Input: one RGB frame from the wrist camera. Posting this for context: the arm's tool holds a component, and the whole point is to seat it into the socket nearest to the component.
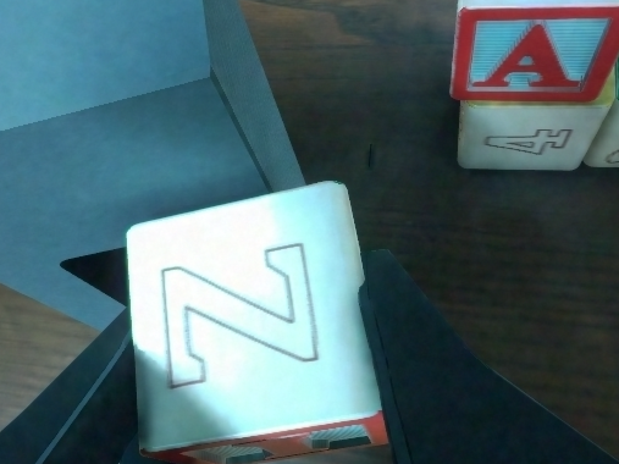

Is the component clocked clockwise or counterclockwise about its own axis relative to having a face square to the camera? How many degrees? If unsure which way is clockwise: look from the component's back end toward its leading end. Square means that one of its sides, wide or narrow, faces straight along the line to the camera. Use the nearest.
counterclockwise, 10°
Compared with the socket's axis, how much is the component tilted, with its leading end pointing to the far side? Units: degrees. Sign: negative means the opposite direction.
3
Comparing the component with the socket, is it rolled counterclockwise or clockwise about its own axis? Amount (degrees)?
clockwise, 1°
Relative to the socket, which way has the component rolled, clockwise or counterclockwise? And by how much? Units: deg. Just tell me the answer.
clockwise, 1°
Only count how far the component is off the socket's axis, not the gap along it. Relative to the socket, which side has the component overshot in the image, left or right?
Right
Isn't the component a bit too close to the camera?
Yes
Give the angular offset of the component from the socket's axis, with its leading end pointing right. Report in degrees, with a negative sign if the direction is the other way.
0
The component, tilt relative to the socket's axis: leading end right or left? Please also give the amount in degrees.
0°
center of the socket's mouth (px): [177, 272]
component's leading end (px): [255, 245]
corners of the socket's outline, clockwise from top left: [52, 262], [239, 222], [279, 281], [131, 310]
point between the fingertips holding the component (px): [267, 308]
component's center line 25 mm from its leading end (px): [277, 411]
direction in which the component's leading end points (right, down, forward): [-0.12, -0.93, 0.35]
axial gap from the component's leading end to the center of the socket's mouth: 4.1 mm
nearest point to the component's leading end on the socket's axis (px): [179, 294]
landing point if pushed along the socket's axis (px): [251, 220]
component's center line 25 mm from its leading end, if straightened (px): [277, 412]
